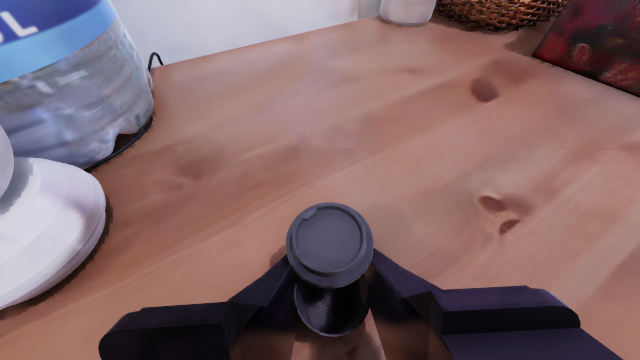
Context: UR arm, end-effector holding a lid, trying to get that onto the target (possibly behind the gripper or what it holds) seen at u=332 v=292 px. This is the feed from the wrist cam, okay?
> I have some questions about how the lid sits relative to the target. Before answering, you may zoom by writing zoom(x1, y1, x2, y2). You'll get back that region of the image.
zoom(130, 100, 390, 360)
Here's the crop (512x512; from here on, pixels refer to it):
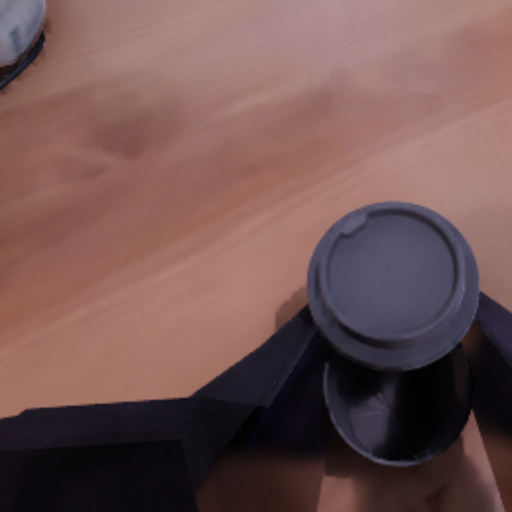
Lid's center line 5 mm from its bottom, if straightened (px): (393, 271)

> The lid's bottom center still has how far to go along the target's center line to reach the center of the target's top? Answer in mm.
Hard to tell from nearly end-on: roughly 0 to 9 mm. A side view would settle it.

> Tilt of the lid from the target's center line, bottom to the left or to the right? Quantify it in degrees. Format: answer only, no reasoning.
3 degrees right
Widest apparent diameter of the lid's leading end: 171 px
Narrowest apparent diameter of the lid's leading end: 164 px
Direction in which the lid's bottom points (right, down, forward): [0.06, 0.58, 0.82]

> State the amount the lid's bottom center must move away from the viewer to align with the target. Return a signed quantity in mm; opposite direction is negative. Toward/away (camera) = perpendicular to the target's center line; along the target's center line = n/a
-17.6

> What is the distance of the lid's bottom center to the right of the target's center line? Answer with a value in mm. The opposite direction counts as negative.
-3.4
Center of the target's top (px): (398, 378)
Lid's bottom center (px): (392, 281)
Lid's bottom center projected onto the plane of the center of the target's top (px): (391, 293)
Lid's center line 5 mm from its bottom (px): (391, 272)
